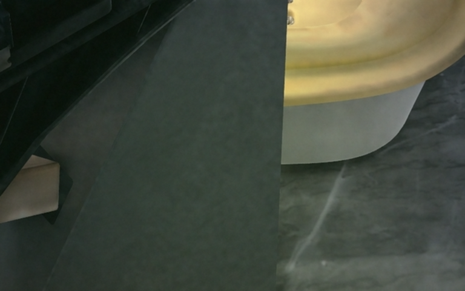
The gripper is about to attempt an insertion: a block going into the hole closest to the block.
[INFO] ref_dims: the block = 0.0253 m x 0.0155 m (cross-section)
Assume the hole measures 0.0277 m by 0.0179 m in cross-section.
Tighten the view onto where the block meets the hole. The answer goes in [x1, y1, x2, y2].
[0, 90, 180, 270]
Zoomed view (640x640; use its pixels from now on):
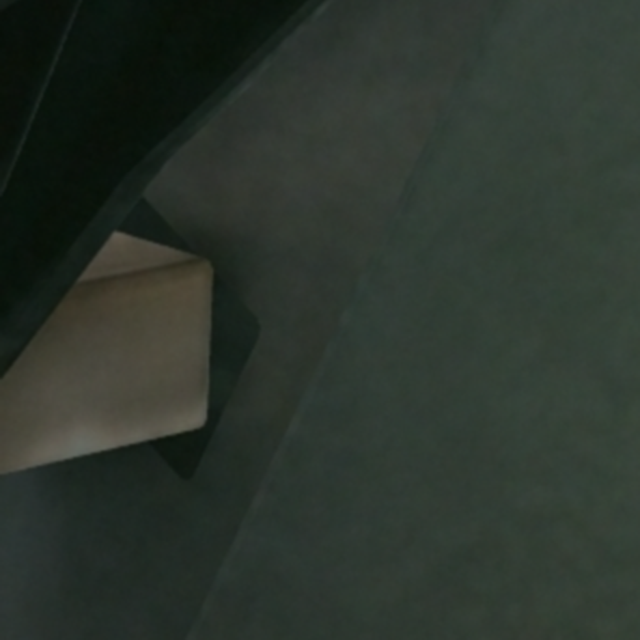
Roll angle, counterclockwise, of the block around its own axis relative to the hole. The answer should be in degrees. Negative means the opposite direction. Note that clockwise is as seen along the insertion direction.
+25
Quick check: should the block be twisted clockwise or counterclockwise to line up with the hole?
clockwise
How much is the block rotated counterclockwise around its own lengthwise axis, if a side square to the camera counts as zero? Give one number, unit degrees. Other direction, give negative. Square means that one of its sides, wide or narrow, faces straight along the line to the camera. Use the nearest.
-20
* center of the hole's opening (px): (137, 310)
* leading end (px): (117, 313)
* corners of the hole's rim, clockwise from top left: (87, 138), (264, 325), (188, 486), (17, 297)
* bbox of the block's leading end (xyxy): [20, 199, 218, 429]
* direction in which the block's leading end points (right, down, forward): [0.64, -0.14, 0.76]
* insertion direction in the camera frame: [0.65, -0.05, 0.76]
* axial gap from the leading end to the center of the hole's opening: 2 mm
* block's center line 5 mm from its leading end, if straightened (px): (73, 316)
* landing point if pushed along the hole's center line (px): (135, 311)
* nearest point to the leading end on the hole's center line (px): (118, 312)
